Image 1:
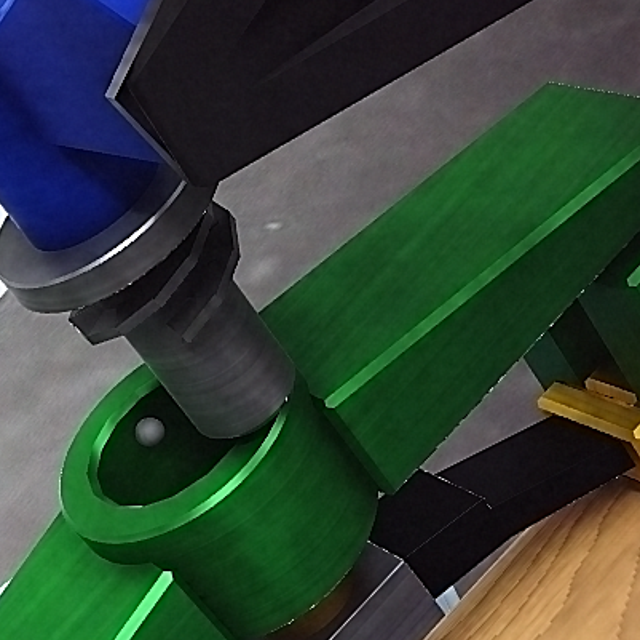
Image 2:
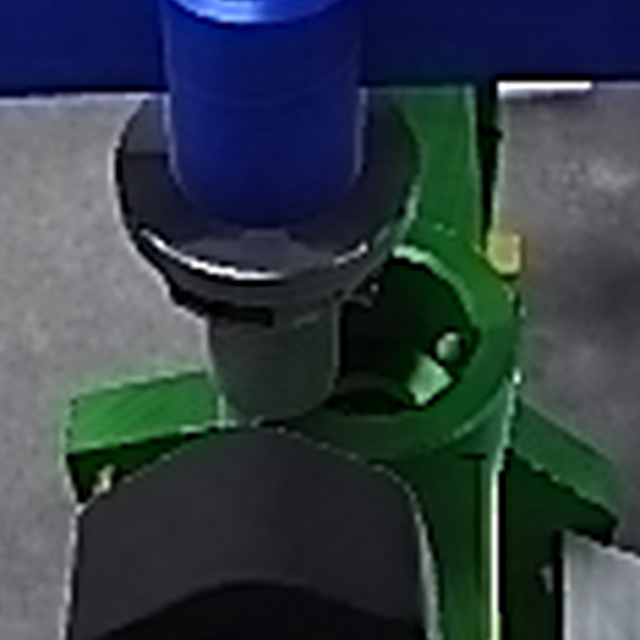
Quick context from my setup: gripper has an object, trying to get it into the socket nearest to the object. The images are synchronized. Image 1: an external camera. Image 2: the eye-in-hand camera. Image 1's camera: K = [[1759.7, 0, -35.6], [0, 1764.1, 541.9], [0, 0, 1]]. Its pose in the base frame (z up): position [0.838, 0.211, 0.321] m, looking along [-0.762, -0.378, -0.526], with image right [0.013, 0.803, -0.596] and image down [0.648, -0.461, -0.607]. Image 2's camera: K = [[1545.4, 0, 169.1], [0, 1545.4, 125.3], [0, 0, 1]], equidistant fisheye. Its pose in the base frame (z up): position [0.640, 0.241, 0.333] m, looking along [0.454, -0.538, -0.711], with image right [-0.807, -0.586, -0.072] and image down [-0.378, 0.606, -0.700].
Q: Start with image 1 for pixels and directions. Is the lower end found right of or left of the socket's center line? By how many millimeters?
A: Right, 8 mm

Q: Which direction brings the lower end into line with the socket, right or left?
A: Left

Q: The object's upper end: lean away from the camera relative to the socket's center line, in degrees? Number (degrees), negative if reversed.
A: 0

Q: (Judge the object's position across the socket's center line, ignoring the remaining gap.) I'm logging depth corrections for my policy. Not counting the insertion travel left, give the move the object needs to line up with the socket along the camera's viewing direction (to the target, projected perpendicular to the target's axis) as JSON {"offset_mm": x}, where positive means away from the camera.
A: {"offset_mm": 7}

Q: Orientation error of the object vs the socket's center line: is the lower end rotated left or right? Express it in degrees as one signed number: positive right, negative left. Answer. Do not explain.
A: -1

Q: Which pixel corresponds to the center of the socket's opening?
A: (169, 431)

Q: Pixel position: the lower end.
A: (251, 404)

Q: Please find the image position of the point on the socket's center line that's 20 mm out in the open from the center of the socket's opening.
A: (65, 306)

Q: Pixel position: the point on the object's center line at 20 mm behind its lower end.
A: (150, 270)

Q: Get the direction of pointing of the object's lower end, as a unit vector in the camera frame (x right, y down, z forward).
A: [0.59, 0.62, 0.52]

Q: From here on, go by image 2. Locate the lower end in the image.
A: (274, 374)

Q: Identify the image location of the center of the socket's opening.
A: (368, 325)

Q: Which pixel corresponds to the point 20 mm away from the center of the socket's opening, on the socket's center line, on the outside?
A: (374, 185)

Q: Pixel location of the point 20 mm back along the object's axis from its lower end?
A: (269, 239)

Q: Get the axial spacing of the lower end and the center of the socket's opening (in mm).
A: 1 mm

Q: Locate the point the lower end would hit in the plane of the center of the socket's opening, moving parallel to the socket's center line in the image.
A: (274, 378)

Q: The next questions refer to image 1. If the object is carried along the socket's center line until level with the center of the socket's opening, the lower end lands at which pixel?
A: (254, 408)

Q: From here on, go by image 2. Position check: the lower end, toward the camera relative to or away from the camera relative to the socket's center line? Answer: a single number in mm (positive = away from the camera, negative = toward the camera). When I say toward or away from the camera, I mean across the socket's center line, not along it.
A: -6

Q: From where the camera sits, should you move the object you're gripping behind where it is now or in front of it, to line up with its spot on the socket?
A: Behind
